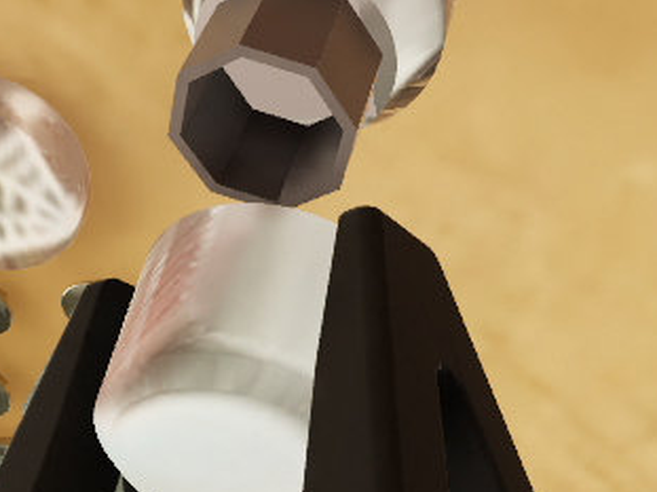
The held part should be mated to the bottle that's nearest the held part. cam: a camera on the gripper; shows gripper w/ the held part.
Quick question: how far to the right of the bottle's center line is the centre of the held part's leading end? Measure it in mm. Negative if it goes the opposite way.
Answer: +8

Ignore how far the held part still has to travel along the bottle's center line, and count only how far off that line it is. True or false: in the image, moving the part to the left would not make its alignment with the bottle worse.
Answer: True

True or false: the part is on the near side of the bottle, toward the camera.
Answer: False

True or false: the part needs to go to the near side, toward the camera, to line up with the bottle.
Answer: True

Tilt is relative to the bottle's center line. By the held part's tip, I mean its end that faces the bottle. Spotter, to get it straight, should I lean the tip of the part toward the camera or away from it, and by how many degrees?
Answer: Away from the camera, 5°

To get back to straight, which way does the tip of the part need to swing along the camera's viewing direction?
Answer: Away from the camera
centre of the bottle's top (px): [260, 133]
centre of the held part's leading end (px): [276, 300]
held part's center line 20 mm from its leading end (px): [230, 463]
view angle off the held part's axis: 49°
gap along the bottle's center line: 20 mm
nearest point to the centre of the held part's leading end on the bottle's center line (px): [210, 243]
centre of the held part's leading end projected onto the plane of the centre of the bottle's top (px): [317, 187]
